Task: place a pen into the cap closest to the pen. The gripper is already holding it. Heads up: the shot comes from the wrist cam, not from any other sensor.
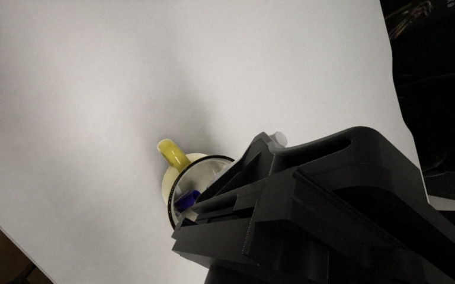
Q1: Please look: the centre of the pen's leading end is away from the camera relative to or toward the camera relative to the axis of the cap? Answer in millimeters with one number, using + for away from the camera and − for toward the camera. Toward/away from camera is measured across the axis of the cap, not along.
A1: -2.7
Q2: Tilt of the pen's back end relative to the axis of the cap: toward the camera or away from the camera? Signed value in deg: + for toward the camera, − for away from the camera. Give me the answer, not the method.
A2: 15
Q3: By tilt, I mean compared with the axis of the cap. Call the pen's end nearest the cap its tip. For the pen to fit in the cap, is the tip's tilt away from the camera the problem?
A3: Yes
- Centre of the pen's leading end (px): (206,188)
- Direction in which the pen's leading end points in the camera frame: [-0.53, 0.48, 0.70]
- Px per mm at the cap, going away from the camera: 0.6
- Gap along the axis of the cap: 22.8 mm
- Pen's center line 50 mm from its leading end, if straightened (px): (236,168)
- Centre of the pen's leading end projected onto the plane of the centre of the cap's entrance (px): (195,196)
